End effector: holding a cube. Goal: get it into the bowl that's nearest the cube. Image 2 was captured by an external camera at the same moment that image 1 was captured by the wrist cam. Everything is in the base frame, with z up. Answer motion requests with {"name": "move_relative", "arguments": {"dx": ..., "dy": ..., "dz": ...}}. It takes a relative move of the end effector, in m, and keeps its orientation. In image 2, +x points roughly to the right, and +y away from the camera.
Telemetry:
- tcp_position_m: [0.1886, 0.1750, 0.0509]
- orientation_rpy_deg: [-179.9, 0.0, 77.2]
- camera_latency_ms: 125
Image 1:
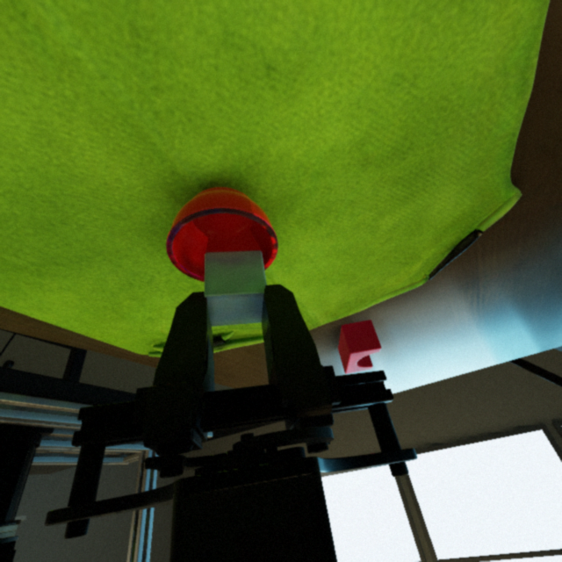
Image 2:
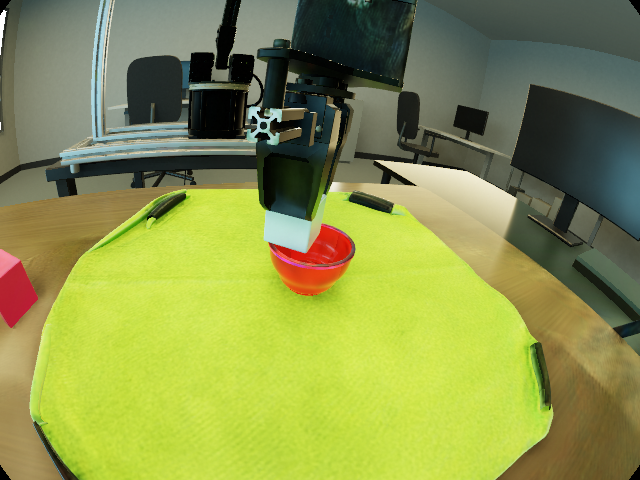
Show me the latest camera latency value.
125 ms

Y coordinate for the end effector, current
0.1750 m

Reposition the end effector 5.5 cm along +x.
{"name": "move_relative", "arguments": {"dx": 0.0550, "dy": 0.0000, "dz": 0.0000}}
